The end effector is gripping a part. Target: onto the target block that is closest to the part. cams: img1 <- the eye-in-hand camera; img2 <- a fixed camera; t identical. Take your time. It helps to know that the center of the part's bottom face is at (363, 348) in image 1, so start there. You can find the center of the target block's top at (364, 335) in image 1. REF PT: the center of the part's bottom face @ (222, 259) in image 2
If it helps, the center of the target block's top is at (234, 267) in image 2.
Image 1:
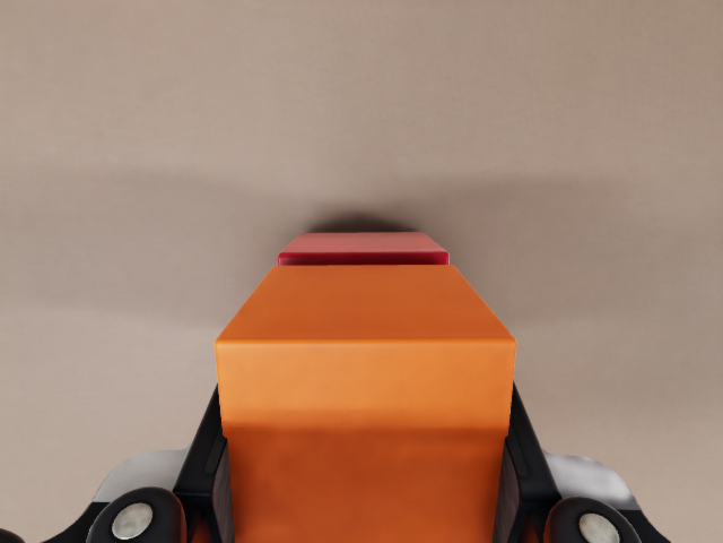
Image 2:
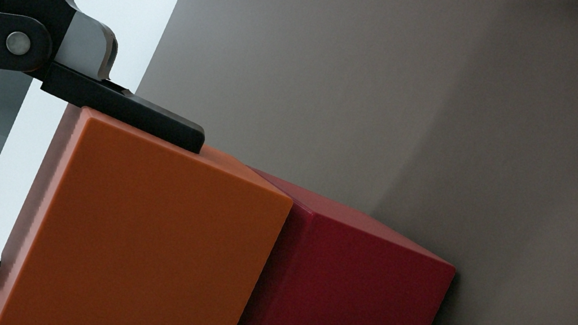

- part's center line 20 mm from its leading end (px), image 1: (364, 384)
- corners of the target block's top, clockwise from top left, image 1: (275, 252), (451, 251), (445, 411), (283, 413)
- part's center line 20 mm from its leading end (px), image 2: (153, 236)
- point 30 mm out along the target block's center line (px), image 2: (128, 233)
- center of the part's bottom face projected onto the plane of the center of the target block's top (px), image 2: (231, 262)
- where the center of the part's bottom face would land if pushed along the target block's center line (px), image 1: (363, 345)
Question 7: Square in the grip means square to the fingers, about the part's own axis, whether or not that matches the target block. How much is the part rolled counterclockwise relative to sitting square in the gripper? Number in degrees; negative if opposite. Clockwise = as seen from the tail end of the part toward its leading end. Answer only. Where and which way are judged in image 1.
+1
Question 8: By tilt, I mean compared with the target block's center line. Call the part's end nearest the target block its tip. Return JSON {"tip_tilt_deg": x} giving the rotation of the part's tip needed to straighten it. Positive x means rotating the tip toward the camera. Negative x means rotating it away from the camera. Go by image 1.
{"tip_tilt_deg": -3}
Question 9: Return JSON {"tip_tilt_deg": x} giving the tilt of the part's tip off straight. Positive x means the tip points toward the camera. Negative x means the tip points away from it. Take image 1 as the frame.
{"tip_tilt_deg": 3}
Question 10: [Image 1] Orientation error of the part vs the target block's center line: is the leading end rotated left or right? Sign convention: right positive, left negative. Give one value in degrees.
+1
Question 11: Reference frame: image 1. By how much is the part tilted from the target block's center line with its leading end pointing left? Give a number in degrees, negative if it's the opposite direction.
-1
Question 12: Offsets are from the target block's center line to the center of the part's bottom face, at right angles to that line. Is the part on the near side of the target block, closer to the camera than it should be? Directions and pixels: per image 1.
No
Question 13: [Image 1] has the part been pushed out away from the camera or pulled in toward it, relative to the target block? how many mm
pushed out away from the camera, 3.0 mm
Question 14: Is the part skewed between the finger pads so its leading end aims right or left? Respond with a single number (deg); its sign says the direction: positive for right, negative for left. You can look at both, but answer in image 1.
-1
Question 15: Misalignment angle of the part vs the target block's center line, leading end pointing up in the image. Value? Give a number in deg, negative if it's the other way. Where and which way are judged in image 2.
-1
